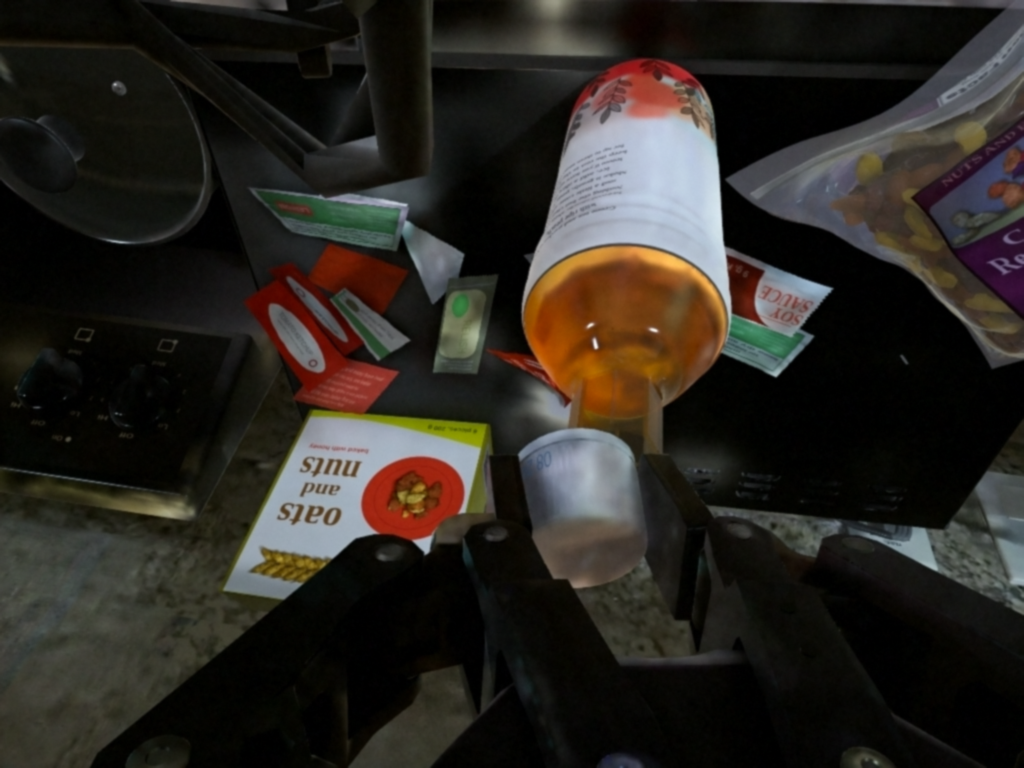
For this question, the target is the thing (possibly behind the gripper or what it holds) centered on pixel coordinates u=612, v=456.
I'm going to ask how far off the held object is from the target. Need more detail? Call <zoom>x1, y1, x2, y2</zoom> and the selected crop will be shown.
<zoom>440, 330, 710, 600</zoom>
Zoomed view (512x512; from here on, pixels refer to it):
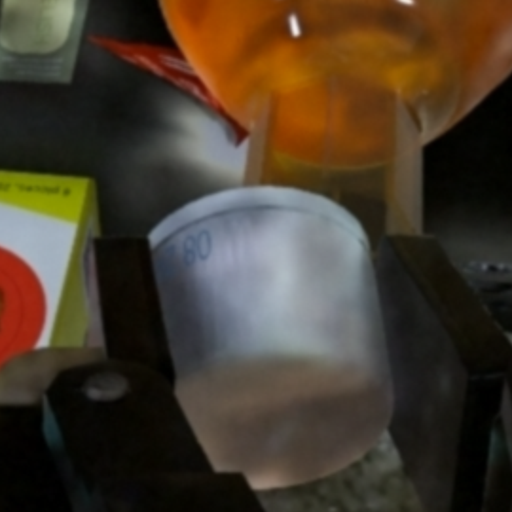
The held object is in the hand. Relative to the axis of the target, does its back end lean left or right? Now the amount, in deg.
right, 10 degrees
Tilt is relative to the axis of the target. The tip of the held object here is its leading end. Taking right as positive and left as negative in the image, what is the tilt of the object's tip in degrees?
-10°
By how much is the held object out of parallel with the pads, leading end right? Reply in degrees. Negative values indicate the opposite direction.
1
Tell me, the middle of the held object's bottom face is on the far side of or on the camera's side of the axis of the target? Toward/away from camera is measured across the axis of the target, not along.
camera's side
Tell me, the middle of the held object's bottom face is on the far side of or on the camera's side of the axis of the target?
camera's side
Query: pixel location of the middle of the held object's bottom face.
(252,266)
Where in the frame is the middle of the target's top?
(327,240)
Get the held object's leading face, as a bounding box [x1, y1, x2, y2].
[135, 186, 369, 337]
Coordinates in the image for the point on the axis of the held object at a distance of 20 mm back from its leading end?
(267,395)
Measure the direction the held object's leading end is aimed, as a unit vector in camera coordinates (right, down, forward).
[-0.03, -0.68, 0.74]
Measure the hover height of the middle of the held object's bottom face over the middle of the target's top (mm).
12.0 mm
